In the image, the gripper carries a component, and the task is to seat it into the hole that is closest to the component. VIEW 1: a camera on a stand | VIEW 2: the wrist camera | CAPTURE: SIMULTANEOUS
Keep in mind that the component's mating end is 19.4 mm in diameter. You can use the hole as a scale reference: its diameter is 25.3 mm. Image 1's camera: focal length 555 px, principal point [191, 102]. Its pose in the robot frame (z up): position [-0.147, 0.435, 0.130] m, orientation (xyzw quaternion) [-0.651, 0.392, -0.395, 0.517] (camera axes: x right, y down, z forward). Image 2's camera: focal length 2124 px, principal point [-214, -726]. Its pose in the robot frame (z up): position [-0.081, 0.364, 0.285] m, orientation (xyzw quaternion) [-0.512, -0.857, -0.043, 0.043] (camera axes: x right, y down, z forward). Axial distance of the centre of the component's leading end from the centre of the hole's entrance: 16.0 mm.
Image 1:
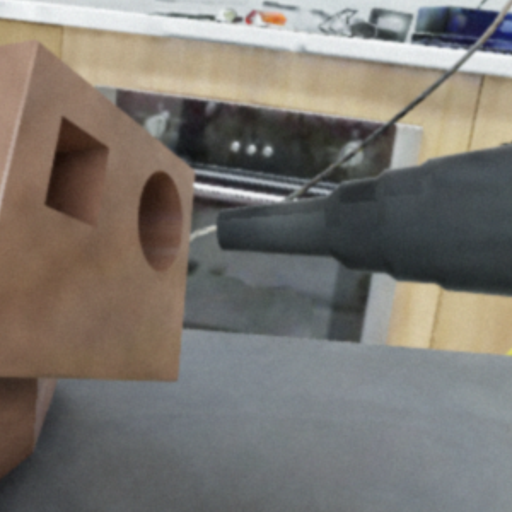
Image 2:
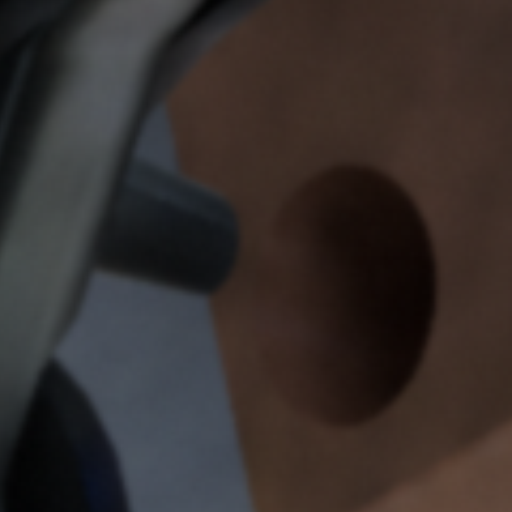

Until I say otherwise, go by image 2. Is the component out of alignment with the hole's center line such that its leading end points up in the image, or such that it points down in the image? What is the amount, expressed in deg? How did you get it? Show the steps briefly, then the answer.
Leading end at [204, 242]
10 mm back along its center line: [130, 217]
If it were straight, that would be at [130, 215]
The difference has a component of 2.5 px down in the image
At about 10.69 px/mm, that's 2.5 / 10.69 = 0.2 mm
Its rear end leans asin(0.2 / 10) = 1° that way, so its leading end points up in the image
So: 1° up
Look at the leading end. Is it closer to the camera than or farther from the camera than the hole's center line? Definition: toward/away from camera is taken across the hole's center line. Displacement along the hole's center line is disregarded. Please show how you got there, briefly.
Image 2: leading end at [204, 242], hole at [341, 292]
Image 1: leading end at [223, 230], hole at [162, 220]
Let g be the gap along the axis, d the offset away from image 2's camera, and s the offset downward in image 2
s ≈ 0.2 mm
In image 2 it looks 13.8 mm out along the axis: 0.71 g + 0.7 d = 13.8
In image 1 it looks 2.7 mm across the axis (down is positive): 0.81 d - 0.58 s = 2.7
Solving: g = 16.0 mm, d = 3.5 mm
So: Farther
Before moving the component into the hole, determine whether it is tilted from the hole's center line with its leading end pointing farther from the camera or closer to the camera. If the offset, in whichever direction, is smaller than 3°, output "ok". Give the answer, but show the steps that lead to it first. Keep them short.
If it were straight, the component would be seen about 49° from end-on
It's seen about 48° from end-on
Its rear end leans 49 - 48 = 1° closer to the camera, so its leading end points farther from the camera
So: ok
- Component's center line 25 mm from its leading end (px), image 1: [325, 226]
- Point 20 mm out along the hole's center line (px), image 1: [235, 218]
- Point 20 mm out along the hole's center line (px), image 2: [197, 238]
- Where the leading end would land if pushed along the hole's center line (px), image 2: [317, 285]
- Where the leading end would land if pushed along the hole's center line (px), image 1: [165, 230]
